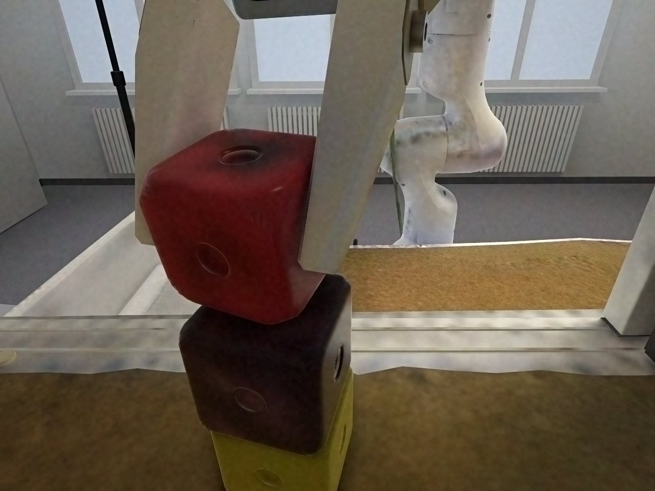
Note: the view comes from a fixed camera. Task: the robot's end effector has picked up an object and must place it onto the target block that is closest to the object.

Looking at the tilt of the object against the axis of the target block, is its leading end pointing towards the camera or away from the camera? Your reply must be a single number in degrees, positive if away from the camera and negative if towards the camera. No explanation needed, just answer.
6.2
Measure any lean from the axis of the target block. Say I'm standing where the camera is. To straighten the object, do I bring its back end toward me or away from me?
Away
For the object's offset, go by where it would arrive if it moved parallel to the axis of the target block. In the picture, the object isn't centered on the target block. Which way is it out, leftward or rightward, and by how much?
Leftward, 1.4 mm
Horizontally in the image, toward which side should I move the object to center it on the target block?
The right.
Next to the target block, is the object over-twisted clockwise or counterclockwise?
clockwise
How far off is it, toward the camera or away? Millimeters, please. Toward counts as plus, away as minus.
-5.1 mm
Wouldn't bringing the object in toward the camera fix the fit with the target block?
Yes
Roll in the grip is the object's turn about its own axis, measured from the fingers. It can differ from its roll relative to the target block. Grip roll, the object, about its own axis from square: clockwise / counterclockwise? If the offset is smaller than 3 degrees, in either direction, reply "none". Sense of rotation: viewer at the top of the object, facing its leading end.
clockwise
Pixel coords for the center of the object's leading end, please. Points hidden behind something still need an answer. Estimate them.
(263, 274)
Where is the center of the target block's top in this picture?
(271, 298)
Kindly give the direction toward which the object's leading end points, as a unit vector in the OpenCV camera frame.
[0.05, 0.81, 0.59]
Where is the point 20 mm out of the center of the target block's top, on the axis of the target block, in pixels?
(265, 228)
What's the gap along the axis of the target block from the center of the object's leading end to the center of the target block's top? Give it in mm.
4.3 mm
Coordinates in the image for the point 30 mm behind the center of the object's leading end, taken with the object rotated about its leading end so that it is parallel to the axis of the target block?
(251, 161)
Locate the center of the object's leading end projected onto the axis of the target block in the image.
(270, 284)
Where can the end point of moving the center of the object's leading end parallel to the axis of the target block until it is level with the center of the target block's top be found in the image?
(265, 287)
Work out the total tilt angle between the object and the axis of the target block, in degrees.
7.4 degrees
